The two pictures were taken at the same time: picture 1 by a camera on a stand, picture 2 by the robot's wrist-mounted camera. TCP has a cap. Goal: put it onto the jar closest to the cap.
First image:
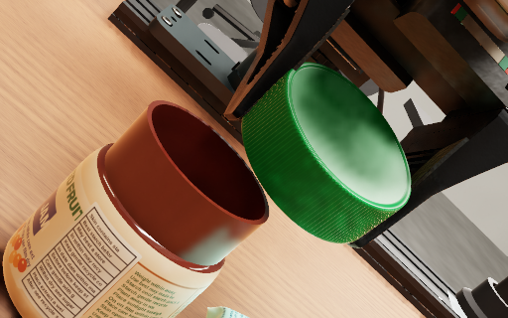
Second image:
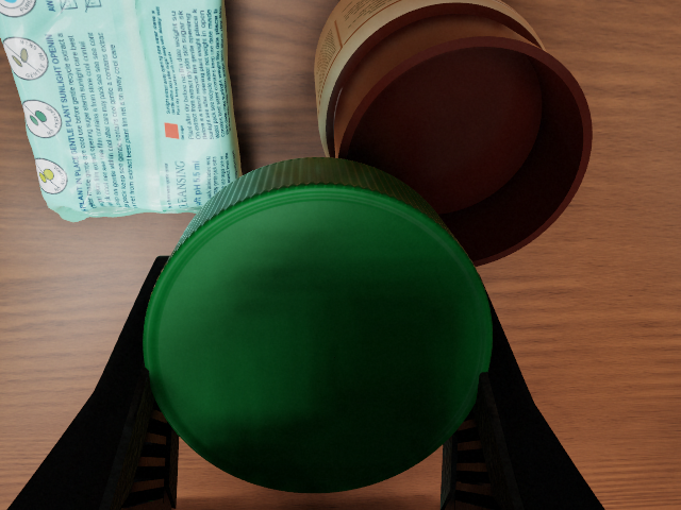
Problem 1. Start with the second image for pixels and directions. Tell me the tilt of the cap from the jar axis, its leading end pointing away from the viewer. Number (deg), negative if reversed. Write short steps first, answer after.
If it were straight, the cap would be seen about 41° from end-on
It's seen about 25° from end-on
Its rear end leans 41 - 25 = 16° toward the viewer, so its leading end points away from the viewer
Answer: 16
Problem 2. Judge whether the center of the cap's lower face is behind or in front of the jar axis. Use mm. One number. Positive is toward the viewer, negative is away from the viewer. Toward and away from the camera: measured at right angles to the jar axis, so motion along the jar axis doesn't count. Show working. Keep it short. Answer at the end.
The second image: leading end at [318, 302], jar at [464, 169]
The first image: leading end at [307, 167], jar at [210, 160]
Let g be the gap along the axis, d the offset away from the second image's camera, and s the offset to the right in the second image
s ≈ -39.9 mm
In the second image it looks 10.4 mm out along the axis: 0.52 g + 0.82 d + 0.26 s = 10.4
In the first image it looks 25.1 mm out along the axis: 0.94 g + 0.3 d - 0.16 s = 25.1
Solving: g = 14.8 mm, d = 15.9 mm
Answer: -15.9
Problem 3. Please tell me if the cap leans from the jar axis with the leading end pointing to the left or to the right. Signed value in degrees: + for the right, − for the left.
-4
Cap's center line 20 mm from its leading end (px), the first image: [343, 139]
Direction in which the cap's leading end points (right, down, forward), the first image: [-0.65, 0.53, 0.54]
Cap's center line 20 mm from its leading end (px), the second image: [320, 345]
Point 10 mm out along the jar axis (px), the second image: [475, 190]
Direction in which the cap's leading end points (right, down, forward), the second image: [-0.07, -0.34, 0.94]
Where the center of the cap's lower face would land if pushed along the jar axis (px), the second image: [316, 264]
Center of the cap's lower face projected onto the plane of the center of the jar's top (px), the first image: [280, 192]
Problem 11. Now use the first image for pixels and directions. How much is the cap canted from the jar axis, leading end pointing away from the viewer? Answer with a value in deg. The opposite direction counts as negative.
15
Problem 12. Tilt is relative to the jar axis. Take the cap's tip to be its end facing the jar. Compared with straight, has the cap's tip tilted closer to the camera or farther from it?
Farther from the camera.
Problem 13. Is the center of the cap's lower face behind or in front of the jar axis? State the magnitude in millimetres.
Behind, 33.7 mm
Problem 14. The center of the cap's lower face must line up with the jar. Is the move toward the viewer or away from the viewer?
Toward
